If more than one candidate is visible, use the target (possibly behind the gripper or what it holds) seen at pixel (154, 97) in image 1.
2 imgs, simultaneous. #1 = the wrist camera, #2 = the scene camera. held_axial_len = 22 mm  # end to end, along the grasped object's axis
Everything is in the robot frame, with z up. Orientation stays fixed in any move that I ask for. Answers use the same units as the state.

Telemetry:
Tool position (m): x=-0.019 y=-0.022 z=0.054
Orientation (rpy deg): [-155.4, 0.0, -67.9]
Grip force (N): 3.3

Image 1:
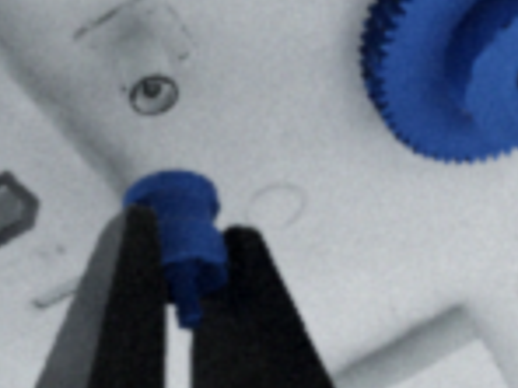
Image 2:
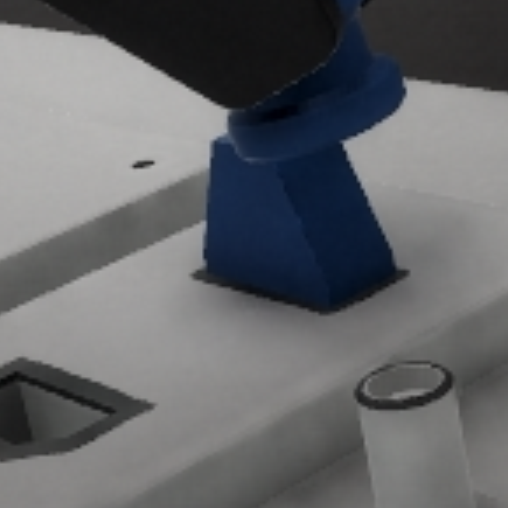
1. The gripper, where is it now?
x=-0.019 y=-0.022 z=0.054

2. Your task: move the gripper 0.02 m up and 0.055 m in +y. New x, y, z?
x=-0.019 y=0.033 z=0.074

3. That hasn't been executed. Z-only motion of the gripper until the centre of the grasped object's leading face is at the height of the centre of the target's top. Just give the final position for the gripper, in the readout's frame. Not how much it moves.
x=-0.019 y=-0.022 z=0.031
